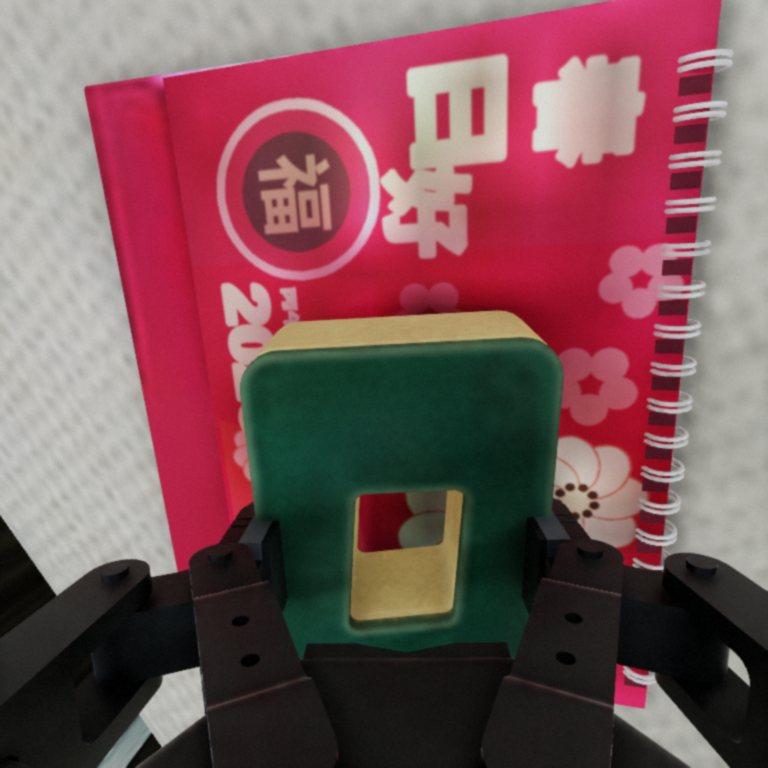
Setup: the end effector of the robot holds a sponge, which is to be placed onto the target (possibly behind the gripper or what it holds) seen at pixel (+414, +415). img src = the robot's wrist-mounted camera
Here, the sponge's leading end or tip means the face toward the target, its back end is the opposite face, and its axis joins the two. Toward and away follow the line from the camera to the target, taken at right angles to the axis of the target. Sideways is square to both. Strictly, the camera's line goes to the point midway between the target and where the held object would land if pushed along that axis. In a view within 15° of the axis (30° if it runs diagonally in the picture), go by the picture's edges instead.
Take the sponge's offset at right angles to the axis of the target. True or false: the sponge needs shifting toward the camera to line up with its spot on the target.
True
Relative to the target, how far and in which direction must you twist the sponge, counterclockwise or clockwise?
Twist it 2.2° counterclockwise.
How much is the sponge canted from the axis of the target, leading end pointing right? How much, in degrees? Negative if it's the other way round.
-13.4
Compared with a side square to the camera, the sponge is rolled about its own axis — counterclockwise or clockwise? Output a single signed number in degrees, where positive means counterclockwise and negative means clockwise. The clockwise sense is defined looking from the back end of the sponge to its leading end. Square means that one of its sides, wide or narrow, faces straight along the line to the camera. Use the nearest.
-0.4
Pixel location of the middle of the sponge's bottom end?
(401,500)
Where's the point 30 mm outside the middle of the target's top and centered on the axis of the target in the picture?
(389,455)
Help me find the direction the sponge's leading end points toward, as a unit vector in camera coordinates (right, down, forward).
[0.02, -0.33, 0.94]
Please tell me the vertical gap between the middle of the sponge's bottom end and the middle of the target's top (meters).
0.019 m
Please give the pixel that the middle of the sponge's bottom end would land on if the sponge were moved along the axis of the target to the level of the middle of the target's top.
(415,471)
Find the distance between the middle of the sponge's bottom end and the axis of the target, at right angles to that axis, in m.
0.020 m
